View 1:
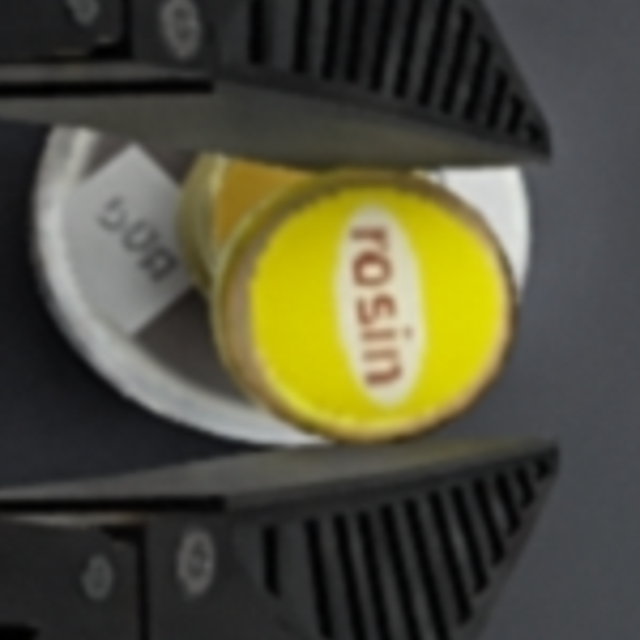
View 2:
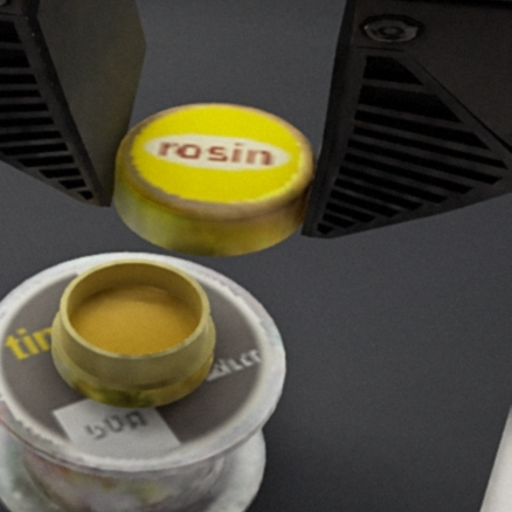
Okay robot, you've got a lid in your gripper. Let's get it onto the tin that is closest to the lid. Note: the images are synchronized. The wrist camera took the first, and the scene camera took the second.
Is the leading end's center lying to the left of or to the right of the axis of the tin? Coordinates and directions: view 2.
Right
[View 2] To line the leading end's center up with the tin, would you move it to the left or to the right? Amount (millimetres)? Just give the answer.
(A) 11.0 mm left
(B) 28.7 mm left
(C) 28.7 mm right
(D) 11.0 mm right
A
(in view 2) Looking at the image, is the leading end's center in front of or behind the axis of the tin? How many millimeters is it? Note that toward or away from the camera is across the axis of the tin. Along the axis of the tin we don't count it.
2.9 mm in front
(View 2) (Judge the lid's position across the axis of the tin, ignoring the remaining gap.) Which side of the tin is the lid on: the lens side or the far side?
the lens side
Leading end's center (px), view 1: (362, 306)
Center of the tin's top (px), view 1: (324, 220)
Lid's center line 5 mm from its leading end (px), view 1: (372, 306)
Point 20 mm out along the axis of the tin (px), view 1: (356, 209)
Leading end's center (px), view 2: (209, 195)
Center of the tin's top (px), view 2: (133, 306)
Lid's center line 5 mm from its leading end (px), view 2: (213, 169)
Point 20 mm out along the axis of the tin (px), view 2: (138, 218)
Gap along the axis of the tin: 27.4 mm
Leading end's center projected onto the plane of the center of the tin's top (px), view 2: (195, 321)
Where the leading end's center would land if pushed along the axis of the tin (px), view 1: (317, 312)
